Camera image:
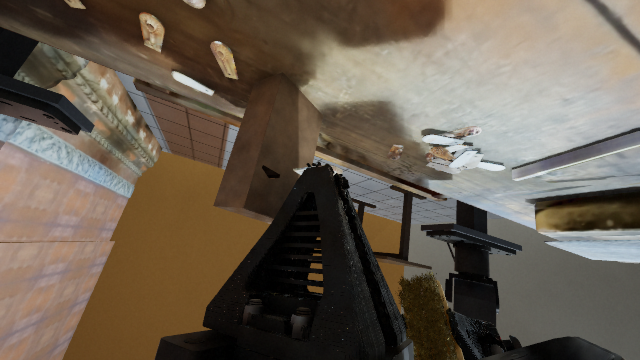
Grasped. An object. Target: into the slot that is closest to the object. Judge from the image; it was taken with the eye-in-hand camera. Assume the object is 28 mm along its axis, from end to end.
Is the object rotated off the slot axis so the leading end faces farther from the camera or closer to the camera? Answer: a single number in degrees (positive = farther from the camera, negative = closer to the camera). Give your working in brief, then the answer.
Leading end at (297, 172)
20 mm back along its center line: (327, 171)
If it were straight, that would be at (327, 170)
The difference has a component of 0.1 px farther from the camera
At about 1.04 px/mm, that's 0.1 / 1.04 = 0.1 mm
Its back end leans asin(0.1 / 20) = 0° that way
Answer: 0
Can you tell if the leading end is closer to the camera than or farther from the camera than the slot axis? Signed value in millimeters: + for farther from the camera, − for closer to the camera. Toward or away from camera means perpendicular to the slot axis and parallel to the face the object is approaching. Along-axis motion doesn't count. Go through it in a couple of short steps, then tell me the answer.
Leading end at (297, 172), slot at (270, 174)
Gap along the axis ≈ 12.5 mm
Pushed straight in, it lands at (281, 173)
Its miss has a component of 10.6 px farther from the camera
Scale that way ≈ 1.23 px/mm
Offset = 10.6 / 1.23 = 8.6 mm
Answer: 8.6
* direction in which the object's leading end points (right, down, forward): [-0.83, 0.02, 0.56]
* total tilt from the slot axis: 0°
